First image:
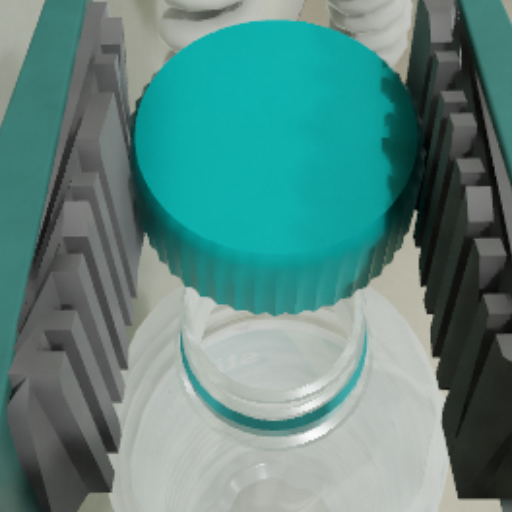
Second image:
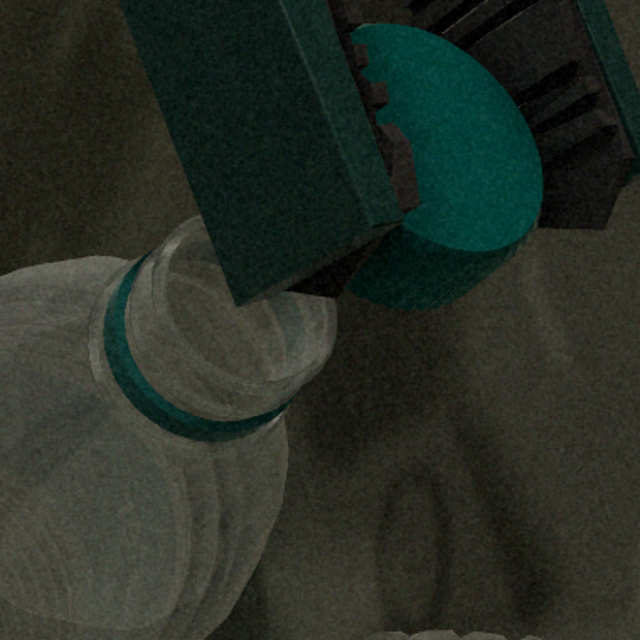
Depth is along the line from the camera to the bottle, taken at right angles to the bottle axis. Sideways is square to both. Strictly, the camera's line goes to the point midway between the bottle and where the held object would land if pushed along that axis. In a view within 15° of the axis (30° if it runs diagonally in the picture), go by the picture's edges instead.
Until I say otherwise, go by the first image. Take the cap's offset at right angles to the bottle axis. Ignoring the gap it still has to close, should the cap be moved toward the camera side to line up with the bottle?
Yes
